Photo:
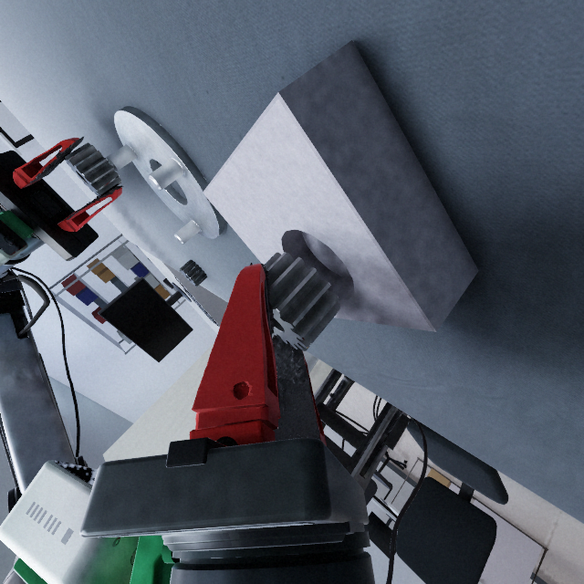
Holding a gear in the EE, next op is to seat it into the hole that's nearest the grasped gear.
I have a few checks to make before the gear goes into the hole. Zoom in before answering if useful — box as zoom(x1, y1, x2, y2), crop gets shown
zoom(220, 210, 370, 360)
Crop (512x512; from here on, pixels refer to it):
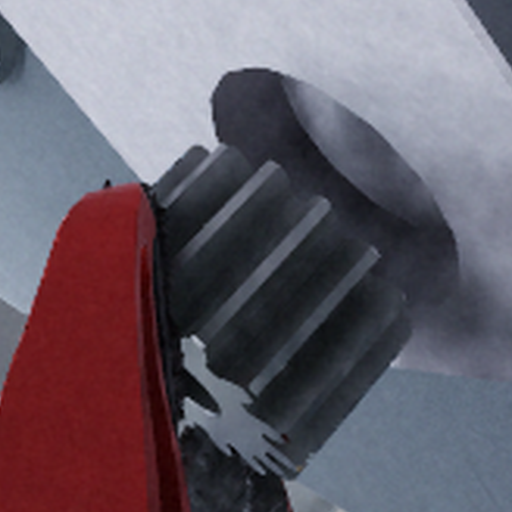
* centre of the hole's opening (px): (328, 194)
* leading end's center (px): (294, 251)
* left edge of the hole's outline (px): (213, 86)
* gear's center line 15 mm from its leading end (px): (227, 324)
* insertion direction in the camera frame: [0.65, -0.68, 0.33]
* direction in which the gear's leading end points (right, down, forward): [0.64, -0.70, 0.32]
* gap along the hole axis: 0.83 cm
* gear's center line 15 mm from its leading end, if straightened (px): (225, 323)
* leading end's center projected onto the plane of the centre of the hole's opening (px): (329, 214)
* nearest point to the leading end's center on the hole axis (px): (292, 232)

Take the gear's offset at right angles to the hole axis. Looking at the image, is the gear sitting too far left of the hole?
No

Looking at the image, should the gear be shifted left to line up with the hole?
Yes

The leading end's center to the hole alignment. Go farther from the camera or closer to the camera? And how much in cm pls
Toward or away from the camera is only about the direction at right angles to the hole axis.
0.46 cm closer

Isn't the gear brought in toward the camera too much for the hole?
No

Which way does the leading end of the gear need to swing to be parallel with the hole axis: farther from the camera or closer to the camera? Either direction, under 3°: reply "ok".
ok

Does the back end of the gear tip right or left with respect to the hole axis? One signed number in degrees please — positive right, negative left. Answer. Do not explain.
1
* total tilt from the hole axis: 1°
